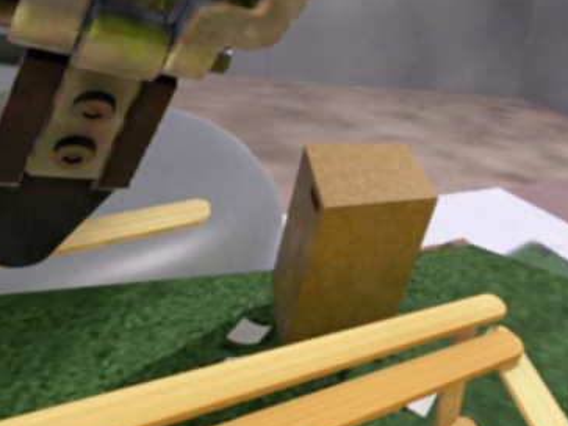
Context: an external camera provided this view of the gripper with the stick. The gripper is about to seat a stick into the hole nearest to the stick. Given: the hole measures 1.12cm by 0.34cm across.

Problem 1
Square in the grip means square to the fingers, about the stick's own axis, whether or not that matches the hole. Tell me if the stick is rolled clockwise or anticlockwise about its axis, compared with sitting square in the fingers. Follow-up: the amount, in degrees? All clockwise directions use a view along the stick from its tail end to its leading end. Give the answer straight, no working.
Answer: 9° anticlockwise
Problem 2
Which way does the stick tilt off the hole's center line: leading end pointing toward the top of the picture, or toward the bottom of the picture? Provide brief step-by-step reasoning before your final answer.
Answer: Leading end at (209, 209)
20 mm back along its center line: (111, 229)
If it were straight, that would be at (110, 217)
The difference has a component of 12.0 px toward the bottom of the picture
At about 4.37 px/mm, that's 12.0 / 4.37 = 2.7 mm
Its tail end leans asin(2.7 / 20) = 8° that way, so its leading end points toward the top of the picture
Answer: Up
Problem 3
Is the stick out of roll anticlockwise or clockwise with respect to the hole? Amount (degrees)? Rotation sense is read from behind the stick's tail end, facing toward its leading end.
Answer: 2° anticlockwise
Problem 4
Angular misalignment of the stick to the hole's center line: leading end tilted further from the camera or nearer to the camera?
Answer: Nearer
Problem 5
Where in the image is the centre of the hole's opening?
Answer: (314, 198)
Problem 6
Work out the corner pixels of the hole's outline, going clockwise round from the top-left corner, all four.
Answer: (312, 182), (318, 205), (316, 214), (309, 191)
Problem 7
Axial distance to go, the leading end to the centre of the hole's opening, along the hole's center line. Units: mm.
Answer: 26.6 mm
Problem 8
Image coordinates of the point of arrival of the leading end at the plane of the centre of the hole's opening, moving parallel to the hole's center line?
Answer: (312, 201)
